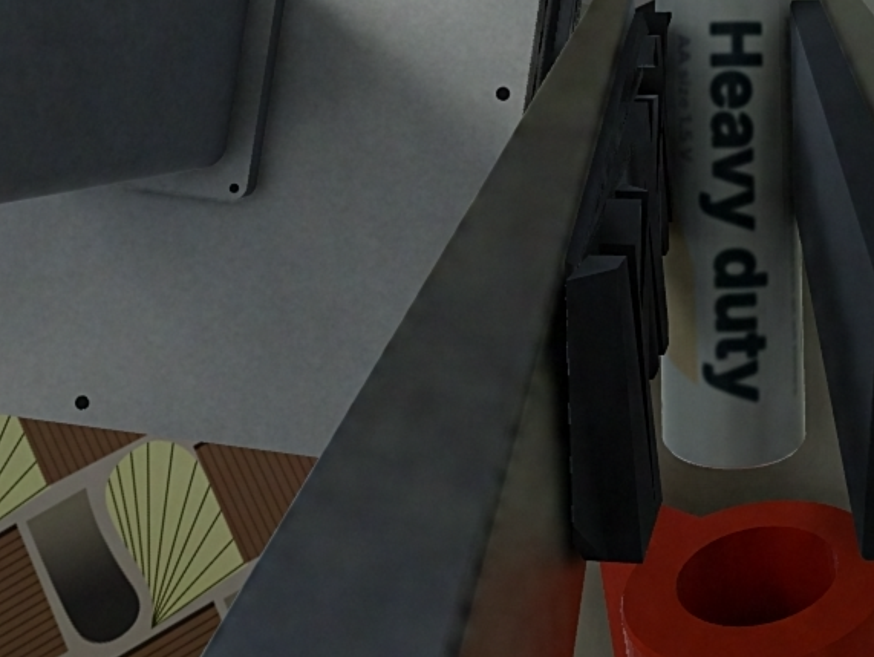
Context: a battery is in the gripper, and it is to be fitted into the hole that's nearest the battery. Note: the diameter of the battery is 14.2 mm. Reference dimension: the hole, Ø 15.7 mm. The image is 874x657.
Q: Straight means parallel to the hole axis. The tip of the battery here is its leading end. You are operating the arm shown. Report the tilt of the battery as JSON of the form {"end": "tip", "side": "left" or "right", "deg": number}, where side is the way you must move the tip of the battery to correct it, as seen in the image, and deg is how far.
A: {"end": "tip", "side": "right", "deg": 8}
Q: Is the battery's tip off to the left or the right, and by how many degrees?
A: The left, 8°
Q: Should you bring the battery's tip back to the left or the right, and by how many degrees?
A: The right, 8°
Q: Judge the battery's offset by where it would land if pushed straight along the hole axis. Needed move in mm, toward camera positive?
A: 2.7 mm
